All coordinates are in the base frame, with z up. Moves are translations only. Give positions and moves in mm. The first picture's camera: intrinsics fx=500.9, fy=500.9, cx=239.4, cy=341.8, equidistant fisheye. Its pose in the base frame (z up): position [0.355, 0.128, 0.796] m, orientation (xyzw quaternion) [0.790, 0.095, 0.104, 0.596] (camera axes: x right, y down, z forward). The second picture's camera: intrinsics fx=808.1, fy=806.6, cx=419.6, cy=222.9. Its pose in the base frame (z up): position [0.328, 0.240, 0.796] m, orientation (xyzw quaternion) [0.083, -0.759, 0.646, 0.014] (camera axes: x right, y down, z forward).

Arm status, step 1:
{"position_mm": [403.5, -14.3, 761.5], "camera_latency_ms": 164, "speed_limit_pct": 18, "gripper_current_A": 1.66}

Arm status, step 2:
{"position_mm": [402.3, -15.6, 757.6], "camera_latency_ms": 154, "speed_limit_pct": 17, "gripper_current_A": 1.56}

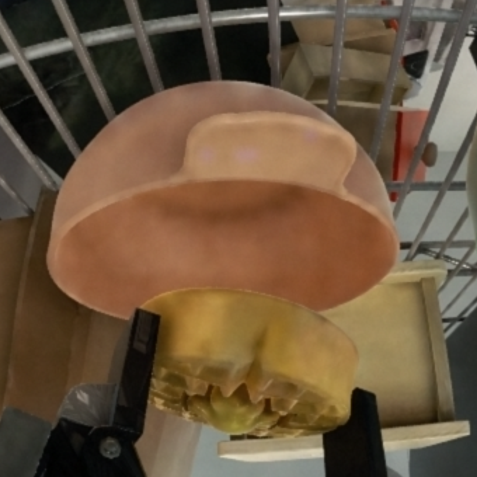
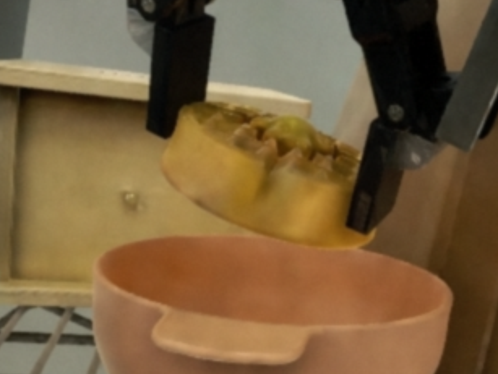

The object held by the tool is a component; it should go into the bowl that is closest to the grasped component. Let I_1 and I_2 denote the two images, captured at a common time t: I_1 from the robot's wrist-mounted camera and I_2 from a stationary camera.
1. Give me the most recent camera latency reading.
154 ms

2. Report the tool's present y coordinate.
-15.6

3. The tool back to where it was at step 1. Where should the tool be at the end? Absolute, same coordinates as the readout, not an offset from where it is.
[403.5, -14.3, 761.5]
